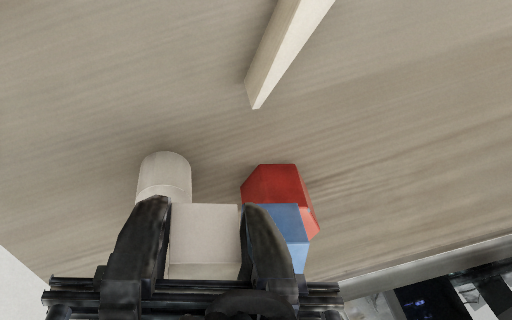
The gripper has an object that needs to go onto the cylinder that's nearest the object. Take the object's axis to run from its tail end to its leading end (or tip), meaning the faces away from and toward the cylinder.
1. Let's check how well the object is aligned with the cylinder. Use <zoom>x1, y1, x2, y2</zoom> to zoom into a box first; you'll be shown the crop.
<zoom>90, 120, 290, 320</zoom>
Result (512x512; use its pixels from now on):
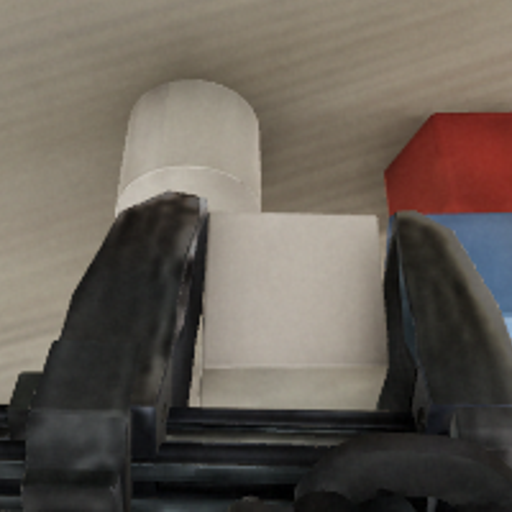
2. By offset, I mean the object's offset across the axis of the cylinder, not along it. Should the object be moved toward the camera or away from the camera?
away from the camera
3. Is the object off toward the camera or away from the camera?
toward the camera
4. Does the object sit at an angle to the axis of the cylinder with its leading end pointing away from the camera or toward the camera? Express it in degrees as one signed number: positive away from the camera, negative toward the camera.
-10
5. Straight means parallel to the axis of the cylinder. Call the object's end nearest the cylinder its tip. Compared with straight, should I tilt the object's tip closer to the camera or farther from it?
Farther from the camera.
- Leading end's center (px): [279, 309]
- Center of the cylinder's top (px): [189, 217]
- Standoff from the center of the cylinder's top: 28.2 mm
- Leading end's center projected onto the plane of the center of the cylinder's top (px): [277, 207]
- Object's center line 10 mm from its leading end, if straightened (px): [281, 350]
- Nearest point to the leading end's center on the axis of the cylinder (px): [182, 321]
